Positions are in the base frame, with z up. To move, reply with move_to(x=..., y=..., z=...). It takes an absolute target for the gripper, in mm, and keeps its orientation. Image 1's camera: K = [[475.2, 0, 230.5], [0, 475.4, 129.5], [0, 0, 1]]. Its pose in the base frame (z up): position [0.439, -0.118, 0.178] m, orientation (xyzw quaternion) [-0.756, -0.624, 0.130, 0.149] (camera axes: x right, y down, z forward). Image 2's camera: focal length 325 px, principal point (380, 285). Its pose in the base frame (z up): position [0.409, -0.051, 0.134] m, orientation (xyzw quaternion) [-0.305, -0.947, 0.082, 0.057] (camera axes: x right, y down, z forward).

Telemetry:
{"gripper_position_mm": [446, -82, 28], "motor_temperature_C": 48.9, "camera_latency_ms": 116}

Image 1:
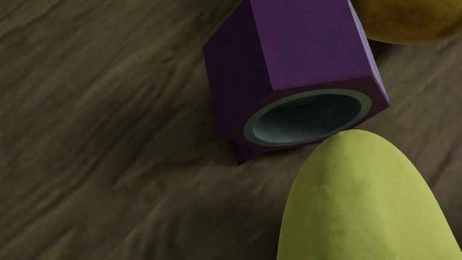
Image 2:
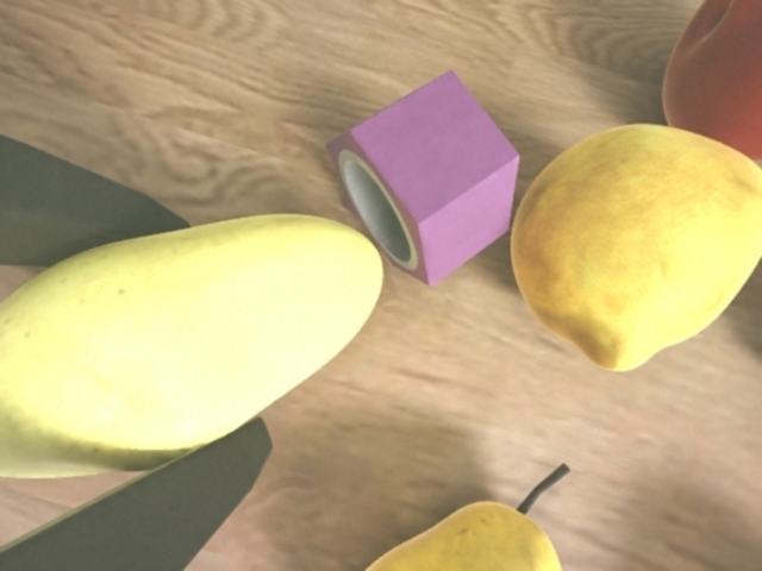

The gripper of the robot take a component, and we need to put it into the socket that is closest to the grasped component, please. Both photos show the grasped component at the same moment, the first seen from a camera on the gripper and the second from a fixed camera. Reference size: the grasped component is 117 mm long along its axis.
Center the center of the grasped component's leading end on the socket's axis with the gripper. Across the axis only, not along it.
move_to(x=446, y=-94, z=25)
